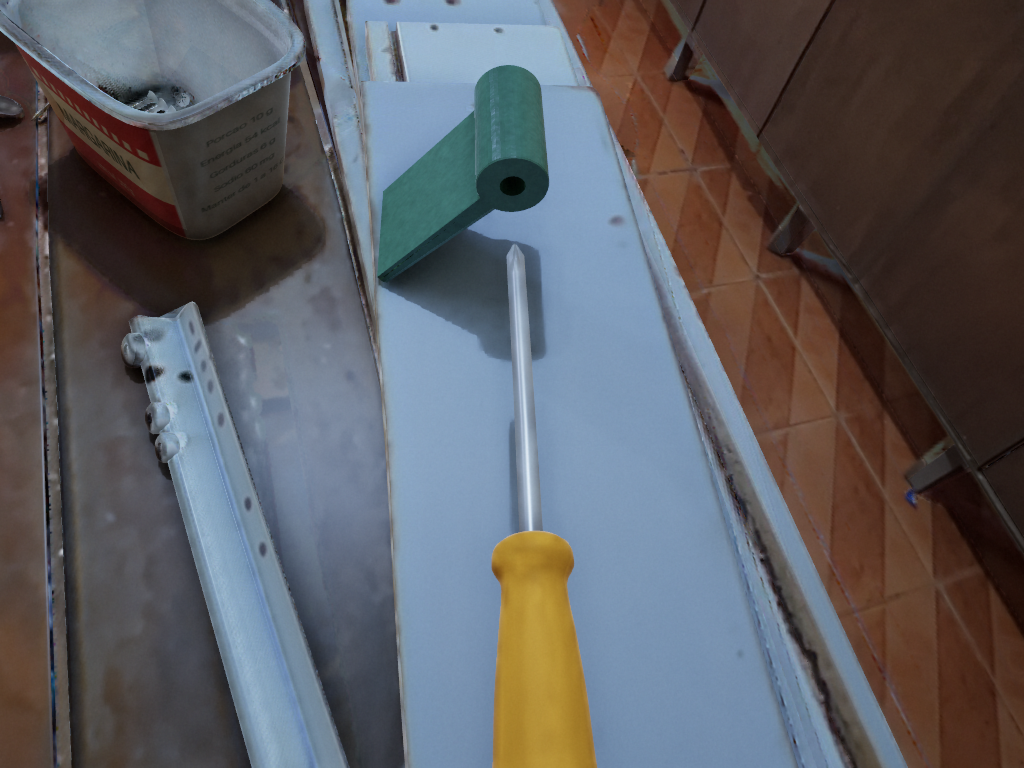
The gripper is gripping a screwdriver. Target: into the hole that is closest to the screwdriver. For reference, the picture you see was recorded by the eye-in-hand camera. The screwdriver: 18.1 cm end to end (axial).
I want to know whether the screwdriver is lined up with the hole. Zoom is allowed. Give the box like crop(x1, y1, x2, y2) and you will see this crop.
crop(400, 90, 610, 300)
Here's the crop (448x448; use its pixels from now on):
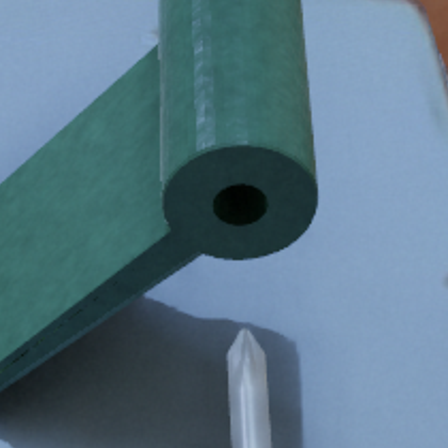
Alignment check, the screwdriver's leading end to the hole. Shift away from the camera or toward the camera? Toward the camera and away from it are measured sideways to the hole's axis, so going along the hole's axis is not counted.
away
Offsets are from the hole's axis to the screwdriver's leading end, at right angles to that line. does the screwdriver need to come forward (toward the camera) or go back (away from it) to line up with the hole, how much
back, 2 mm
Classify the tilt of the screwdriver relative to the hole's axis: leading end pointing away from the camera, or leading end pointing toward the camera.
away
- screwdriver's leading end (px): [244, 329]
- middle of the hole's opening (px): [240, 205]
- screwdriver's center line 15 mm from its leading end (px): [249, 413]
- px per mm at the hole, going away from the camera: 5.4
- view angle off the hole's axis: 44°
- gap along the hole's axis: 24 mm
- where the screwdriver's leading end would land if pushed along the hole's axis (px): [237, 196]
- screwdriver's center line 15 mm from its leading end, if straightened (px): [249, 421]
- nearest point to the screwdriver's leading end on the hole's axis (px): [247, 338]
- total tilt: 5°
